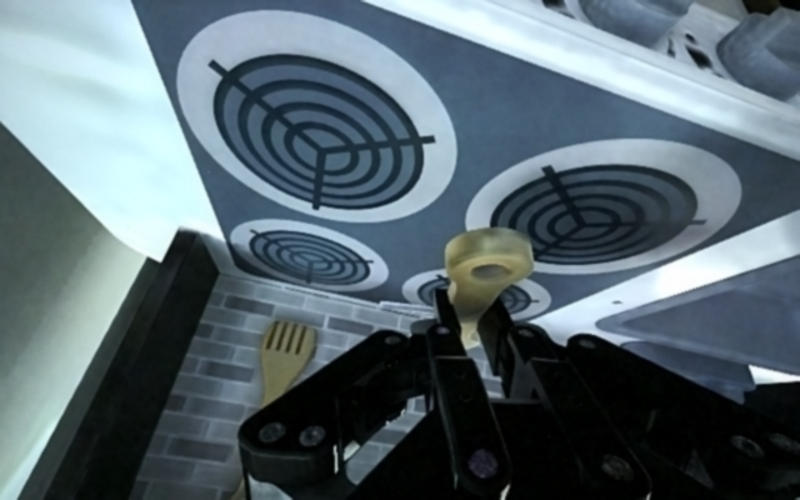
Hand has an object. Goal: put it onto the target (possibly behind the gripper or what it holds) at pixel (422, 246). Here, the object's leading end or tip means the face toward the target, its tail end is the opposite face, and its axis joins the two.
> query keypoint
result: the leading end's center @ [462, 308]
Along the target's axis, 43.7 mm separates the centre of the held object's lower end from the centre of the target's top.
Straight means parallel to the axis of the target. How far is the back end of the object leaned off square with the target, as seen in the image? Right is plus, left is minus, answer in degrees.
7°

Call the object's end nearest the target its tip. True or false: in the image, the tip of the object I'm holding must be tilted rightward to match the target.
True

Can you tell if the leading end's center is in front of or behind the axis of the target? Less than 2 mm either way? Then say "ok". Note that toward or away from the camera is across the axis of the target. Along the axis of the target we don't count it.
in front

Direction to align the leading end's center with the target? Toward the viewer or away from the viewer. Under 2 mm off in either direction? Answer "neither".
away

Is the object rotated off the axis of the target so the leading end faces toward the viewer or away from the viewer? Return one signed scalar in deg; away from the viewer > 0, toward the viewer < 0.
0
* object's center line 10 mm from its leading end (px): [463, 327]
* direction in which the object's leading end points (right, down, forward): [0.02, -0.88, 0.47]
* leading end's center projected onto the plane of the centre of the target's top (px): [467, 235]
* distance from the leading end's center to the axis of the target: 31 mm
